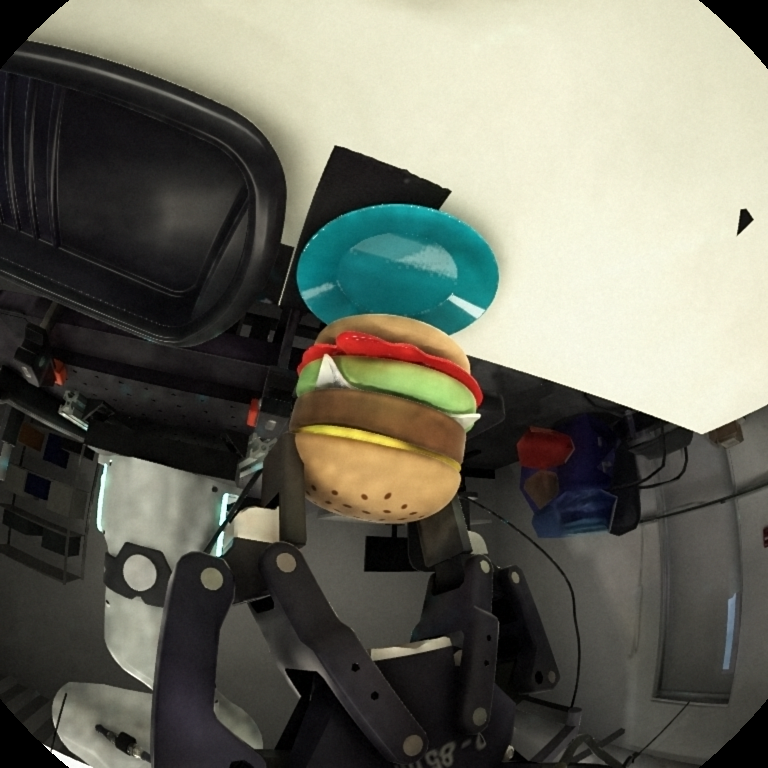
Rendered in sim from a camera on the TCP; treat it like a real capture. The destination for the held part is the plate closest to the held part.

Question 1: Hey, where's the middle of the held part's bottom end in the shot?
(394, 350)

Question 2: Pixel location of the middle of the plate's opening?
(398, 288)

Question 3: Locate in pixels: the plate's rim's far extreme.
(396, 341)

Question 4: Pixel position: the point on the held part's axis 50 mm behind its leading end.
(369, 469)

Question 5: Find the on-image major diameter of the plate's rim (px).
189 px

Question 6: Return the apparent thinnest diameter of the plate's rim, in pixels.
130 px

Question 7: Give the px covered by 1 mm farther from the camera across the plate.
1.4

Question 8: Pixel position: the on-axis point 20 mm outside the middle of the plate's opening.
(397, 320)

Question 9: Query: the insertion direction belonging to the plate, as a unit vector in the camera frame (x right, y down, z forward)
[0.04, -0.90, 0.44]

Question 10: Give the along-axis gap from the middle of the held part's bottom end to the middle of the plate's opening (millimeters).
39 mm

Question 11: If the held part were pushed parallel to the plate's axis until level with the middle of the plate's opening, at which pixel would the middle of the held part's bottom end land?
(396, 283)

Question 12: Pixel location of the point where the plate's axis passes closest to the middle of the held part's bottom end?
(396, 355)

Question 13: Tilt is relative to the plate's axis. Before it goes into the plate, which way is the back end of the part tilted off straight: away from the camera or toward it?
The back end is tilted 5° away from the camera.

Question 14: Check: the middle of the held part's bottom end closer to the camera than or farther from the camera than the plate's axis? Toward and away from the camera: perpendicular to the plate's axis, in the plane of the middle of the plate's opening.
closer

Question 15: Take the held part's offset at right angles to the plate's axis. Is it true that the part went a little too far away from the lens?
No

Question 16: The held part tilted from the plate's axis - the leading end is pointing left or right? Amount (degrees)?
right, 9°
